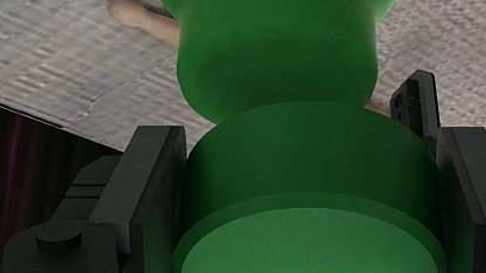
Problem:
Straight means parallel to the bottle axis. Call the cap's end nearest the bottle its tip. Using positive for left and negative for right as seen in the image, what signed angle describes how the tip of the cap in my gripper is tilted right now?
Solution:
-2°
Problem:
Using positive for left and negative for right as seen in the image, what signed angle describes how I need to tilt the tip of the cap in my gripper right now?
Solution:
2°
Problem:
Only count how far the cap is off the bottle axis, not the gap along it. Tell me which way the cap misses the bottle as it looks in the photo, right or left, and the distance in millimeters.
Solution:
Right, 5.4 millimeters
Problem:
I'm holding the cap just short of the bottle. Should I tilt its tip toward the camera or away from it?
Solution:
Toward the camera.
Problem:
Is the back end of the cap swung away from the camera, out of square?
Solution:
No
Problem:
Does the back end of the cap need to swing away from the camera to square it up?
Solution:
Yes
